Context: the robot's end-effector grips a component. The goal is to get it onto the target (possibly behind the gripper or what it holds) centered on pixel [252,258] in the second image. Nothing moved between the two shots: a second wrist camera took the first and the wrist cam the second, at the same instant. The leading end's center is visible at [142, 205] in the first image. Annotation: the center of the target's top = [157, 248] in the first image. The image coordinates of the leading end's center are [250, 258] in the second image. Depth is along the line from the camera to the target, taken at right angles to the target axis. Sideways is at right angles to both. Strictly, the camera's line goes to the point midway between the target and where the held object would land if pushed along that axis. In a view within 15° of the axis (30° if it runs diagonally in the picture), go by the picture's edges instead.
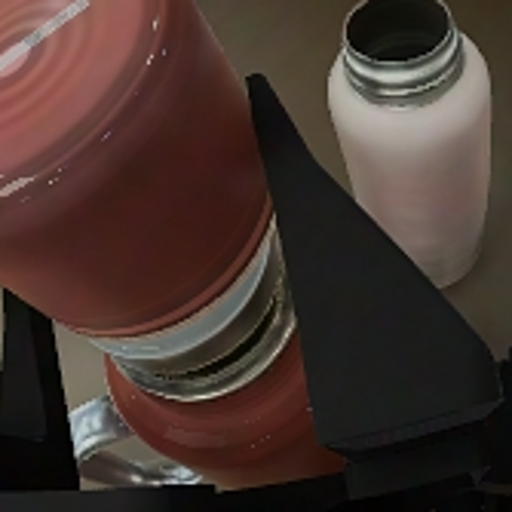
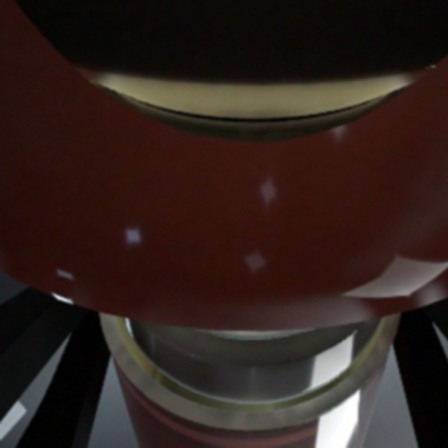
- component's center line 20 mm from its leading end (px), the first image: [97, 155]
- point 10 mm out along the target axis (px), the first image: [138, 225]
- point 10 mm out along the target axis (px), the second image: [252, 288]
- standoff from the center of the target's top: 9 mm
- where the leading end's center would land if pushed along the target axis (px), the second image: [251, 231]
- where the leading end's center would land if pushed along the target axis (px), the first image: [157, 225]
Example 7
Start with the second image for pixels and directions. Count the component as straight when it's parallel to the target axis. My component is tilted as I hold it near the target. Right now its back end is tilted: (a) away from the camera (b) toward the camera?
b
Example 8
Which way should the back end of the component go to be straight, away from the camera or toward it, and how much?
Away from the camera, 4 degrees.
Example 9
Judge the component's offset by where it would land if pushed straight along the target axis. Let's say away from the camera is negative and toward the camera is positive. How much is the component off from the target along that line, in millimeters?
-6 mm
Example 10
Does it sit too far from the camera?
Yes.
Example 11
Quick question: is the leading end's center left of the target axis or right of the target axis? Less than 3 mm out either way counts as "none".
none
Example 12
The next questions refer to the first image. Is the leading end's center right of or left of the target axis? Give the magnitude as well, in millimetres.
3 mm right
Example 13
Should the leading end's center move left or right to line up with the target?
left
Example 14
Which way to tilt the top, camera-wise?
Away from the camera.
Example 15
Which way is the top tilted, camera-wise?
Toward the camera.
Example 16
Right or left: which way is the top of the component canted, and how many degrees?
Left, 2 degrees
